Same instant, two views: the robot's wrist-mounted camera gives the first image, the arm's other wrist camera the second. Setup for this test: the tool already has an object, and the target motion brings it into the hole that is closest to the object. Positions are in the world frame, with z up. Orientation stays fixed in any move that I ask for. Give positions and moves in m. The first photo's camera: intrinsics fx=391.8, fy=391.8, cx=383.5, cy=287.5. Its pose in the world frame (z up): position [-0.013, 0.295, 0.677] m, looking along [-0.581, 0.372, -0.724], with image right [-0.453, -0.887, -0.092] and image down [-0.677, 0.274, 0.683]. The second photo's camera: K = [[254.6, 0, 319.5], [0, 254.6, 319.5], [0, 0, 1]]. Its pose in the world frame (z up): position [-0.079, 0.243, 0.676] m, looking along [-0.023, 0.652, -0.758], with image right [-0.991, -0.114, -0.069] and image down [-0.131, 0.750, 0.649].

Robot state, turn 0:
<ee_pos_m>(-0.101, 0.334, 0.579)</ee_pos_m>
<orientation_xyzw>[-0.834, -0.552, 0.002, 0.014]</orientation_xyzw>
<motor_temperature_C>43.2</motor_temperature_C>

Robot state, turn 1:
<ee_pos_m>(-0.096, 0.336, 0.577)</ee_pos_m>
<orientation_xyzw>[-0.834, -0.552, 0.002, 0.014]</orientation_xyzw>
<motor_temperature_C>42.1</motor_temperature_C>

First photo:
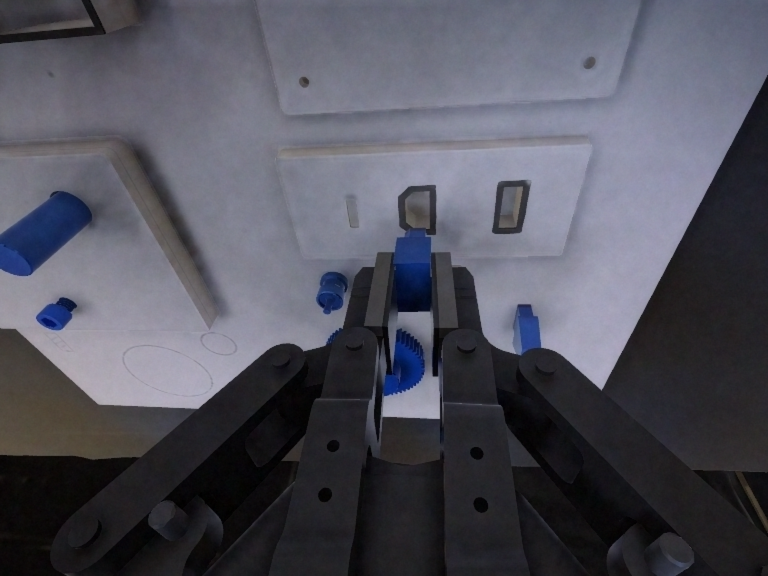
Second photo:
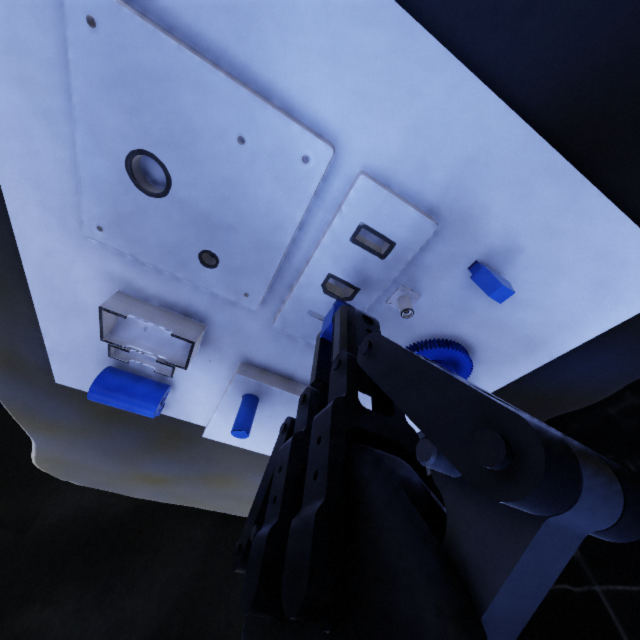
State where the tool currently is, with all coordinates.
(-0.096, 0.336, 0.577)

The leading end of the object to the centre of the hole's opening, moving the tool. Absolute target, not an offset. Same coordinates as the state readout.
(-0.091, 0.333, 0.561)
